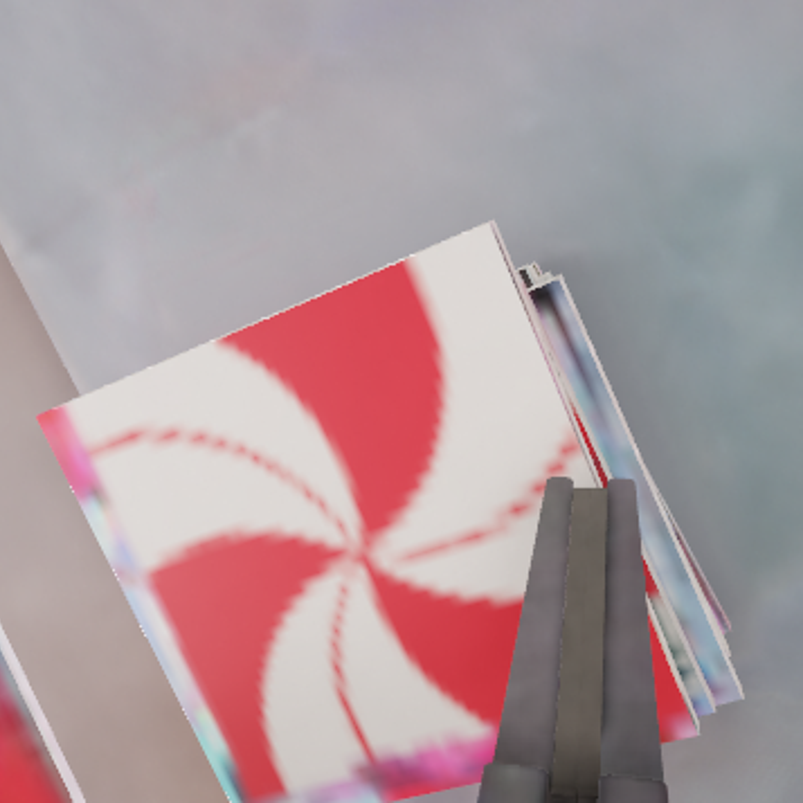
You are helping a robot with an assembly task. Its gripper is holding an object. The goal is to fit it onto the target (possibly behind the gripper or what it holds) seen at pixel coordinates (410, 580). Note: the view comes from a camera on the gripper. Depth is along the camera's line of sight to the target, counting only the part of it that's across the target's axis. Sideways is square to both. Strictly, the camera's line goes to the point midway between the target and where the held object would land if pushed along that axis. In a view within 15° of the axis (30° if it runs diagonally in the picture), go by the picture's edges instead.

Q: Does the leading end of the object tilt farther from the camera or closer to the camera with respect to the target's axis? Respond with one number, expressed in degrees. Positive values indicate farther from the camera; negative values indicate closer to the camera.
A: 0
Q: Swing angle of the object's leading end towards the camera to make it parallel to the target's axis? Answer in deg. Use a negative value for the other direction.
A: 0
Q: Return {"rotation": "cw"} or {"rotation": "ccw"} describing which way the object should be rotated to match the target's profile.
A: {"rotation": "ccw"}
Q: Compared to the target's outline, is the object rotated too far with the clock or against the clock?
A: with
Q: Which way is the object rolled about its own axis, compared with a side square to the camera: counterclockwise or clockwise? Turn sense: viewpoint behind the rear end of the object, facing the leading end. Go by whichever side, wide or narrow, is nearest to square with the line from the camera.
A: clockwise
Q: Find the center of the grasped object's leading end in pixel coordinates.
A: [358, 557]
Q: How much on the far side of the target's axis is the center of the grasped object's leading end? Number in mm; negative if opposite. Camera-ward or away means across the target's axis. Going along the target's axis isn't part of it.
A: -10
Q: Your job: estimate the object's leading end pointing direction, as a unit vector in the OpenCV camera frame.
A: [0.20, -0.22, 0.96]
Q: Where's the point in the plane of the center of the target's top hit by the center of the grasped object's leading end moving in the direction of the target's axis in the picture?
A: [386, 517]
